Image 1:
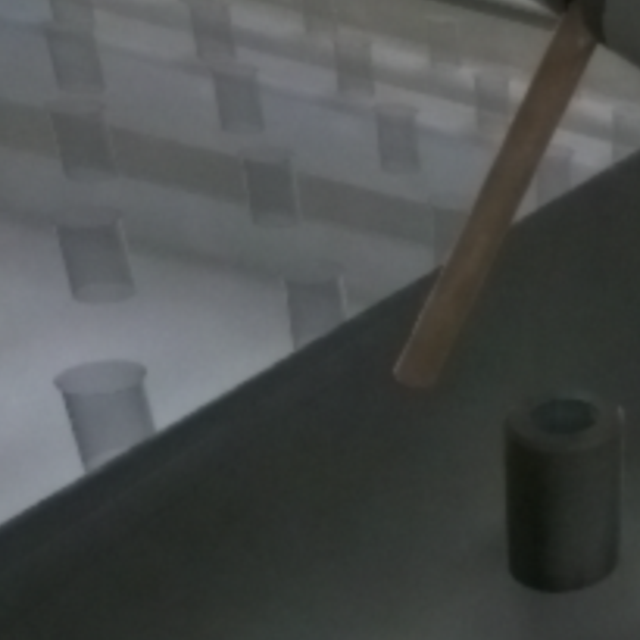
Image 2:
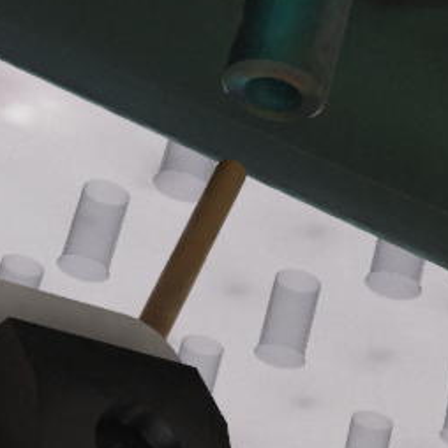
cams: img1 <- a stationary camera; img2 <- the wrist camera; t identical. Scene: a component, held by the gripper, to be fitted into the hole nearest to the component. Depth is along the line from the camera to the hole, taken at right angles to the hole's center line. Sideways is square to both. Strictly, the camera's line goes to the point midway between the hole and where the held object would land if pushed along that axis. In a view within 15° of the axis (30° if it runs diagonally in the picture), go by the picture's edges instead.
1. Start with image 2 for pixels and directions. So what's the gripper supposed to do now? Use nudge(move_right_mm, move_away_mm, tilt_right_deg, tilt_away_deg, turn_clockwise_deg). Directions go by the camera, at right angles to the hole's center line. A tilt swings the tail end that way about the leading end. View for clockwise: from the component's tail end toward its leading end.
nudge(1.5, -9.8, 7, 21, 0)

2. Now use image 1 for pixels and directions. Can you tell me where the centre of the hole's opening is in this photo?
[565, 415]

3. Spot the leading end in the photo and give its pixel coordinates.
[412, 379]

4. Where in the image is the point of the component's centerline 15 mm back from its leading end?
[499, 199]

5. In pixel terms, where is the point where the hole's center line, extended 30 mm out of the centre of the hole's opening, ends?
[562, 7]

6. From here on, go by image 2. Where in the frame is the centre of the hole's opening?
[272, 94]

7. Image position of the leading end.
[232, 170]

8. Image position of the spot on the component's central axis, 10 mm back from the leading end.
[193, 246]

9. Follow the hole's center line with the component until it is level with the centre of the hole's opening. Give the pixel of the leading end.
[236, 153]

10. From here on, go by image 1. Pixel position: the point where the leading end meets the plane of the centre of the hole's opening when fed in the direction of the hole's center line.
[414, 397]
